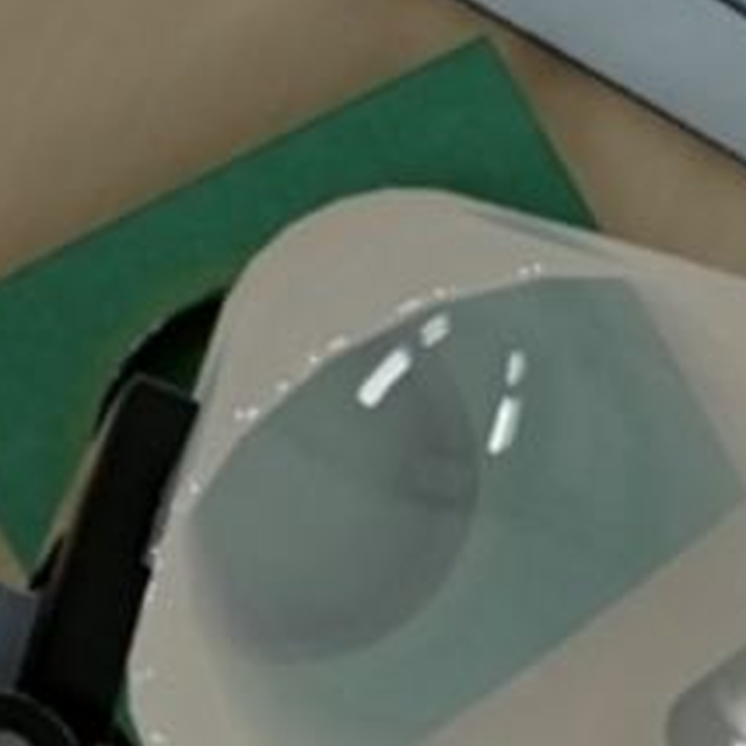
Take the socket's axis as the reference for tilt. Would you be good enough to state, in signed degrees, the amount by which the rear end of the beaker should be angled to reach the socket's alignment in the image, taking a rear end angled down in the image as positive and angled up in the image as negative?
-21.3°
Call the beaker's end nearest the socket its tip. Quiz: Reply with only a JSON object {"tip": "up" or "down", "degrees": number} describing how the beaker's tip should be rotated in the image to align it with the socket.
{"tip": "down", "degrees": 21.3}
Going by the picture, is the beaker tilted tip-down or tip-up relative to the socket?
tip-up
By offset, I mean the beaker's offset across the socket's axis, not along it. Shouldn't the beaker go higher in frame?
No
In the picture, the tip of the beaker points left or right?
right
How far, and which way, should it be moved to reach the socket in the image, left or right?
14.1 mm left
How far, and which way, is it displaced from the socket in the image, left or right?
14.1 mm right
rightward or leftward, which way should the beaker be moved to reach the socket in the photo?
leftward
